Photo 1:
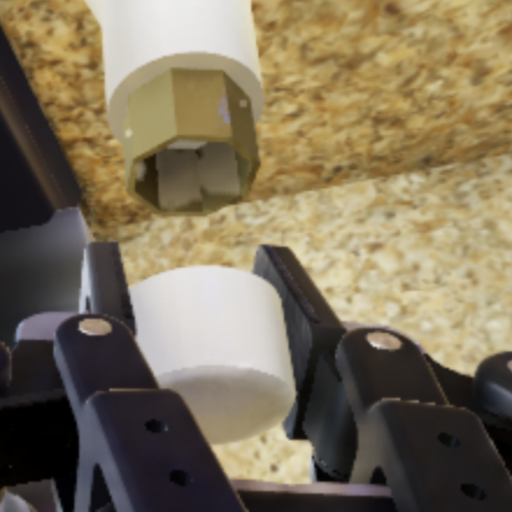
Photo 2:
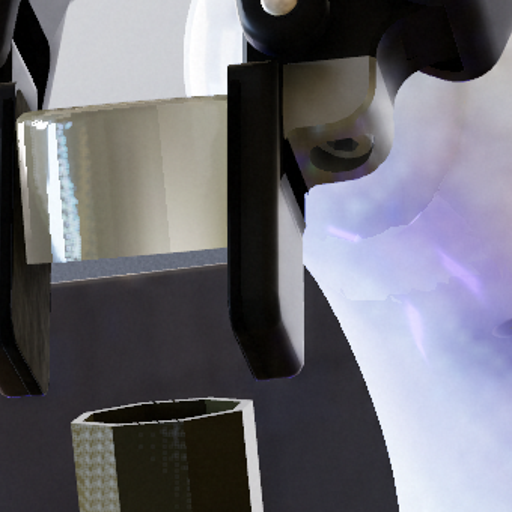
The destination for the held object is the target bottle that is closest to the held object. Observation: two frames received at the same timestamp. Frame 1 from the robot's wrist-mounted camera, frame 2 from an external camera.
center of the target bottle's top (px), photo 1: (191, 178)
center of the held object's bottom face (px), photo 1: (195, 315)
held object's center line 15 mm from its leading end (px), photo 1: (204, 387)
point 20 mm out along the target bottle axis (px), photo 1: (200, 267)
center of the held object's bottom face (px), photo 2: (140, 253)
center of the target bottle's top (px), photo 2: (162, 411)
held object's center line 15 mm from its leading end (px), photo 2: (130, 140)
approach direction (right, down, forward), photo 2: [0.10, 0.99, 0.13]
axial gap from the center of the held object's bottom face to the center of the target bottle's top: 22.8 mm
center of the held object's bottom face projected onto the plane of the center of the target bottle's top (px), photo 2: (156, 423)
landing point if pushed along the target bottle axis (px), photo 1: (186, 217)

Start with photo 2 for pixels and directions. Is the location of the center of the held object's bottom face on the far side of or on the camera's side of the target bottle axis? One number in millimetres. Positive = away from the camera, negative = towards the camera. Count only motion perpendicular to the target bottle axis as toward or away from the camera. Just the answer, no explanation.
-12.2

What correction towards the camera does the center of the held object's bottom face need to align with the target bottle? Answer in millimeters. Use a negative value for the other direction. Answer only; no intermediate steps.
-12.2

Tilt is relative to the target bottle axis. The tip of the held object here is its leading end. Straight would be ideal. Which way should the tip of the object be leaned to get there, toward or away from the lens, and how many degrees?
Away from the lens, 4°

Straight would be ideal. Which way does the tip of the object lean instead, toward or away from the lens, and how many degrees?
Toward the lens, 4°

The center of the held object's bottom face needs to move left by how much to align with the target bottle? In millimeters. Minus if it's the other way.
-0.9
